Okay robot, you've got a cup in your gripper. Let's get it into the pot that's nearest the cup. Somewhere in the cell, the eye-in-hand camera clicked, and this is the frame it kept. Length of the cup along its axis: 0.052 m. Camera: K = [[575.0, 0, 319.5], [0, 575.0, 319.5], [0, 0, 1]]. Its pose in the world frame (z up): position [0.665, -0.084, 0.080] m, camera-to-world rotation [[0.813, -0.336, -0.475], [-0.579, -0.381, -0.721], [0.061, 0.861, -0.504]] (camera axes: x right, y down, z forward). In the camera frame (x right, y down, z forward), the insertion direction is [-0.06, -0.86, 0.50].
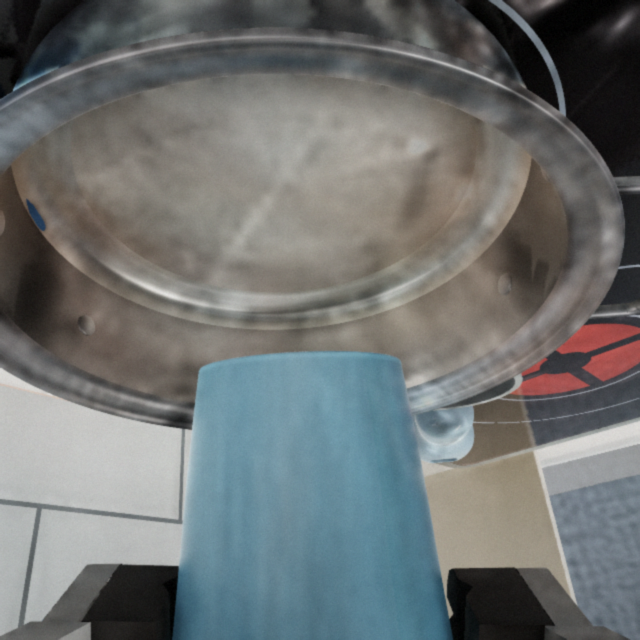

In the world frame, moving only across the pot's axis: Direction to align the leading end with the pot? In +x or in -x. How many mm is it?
-x, 0.5 mm
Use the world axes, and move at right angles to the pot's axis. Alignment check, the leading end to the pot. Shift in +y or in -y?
+y
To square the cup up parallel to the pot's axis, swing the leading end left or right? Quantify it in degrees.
0 degrees
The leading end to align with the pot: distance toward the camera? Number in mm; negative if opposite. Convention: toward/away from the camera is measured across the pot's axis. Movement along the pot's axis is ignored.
4.1
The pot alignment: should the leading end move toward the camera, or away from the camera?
toward
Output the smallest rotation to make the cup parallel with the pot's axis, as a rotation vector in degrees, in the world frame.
[-15, 11, 0]
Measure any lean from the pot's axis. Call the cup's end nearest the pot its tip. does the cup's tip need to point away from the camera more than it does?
yes
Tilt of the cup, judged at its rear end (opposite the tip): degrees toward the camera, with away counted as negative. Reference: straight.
-18°
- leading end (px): (300, 366)
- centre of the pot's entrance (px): (275, 322)
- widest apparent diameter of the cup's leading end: 204 px
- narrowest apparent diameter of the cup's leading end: 27 px
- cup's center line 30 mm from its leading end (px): (309, 568)
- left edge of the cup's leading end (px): (199, 371)
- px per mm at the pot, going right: 6.4
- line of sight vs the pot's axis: 60 degrees
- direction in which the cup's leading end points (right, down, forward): [-0.05, -0.98, 0.21]
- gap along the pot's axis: 6.0 mm
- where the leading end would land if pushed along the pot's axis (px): (299, 333)
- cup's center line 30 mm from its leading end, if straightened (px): (310, 570)
